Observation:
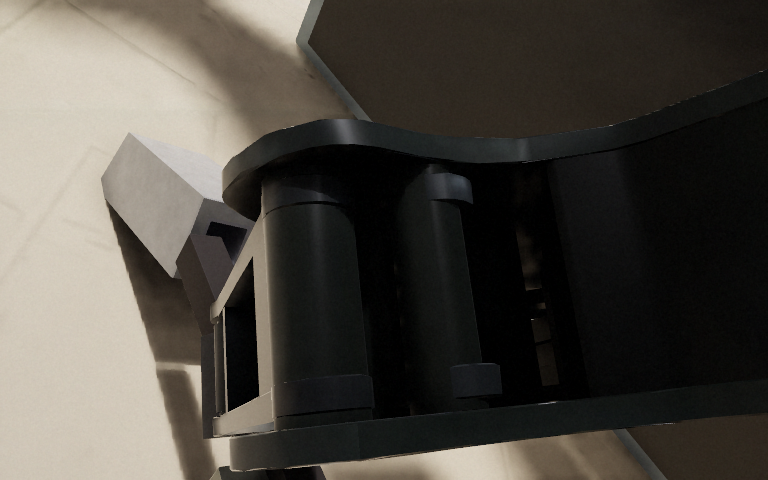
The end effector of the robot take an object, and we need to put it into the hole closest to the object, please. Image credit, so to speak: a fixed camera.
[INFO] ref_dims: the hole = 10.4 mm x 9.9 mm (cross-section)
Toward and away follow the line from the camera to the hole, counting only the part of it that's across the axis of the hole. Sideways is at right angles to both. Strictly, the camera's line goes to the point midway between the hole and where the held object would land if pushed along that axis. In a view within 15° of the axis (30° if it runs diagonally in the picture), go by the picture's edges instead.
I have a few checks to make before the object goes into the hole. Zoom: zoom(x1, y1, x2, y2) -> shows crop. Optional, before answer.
zoom(60, 120, 280, 340)
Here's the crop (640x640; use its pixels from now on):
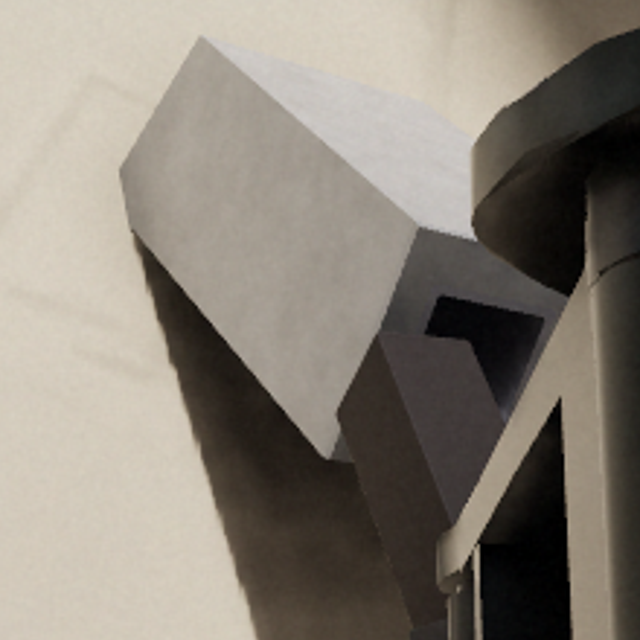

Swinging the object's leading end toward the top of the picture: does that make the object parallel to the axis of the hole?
no

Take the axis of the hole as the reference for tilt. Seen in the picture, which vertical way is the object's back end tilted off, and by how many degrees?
Down, 17°

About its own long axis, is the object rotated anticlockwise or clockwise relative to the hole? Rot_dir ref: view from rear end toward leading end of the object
anticlockwise

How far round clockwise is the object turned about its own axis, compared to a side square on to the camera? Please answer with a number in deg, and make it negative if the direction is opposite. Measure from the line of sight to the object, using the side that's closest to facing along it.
+35

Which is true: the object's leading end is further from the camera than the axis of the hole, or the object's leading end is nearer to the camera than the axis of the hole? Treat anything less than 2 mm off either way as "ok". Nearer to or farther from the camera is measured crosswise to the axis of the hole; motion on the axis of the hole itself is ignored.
nearer

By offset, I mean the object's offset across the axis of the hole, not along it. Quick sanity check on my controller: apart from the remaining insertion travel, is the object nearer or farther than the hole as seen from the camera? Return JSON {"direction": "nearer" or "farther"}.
{"direction": "nearer"}
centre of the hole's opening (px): (470, 365)
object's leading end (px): (401, 374)
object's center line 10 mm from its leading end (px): (437, 470)
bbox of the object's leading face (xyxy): [332, 328, 470, 417]
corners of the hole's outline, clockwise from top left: (439, 294), (546, 317), (500, 432), (392, 414)
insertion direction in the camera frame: [-0.60, -0.40, 0.70]
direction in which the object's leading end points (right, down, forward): [-0.43, -0.70, 0.57]
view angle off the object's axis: 49 degrees
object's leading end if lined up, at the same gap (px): (485, 378)
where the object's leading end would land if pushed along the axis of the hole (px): (387, 360)
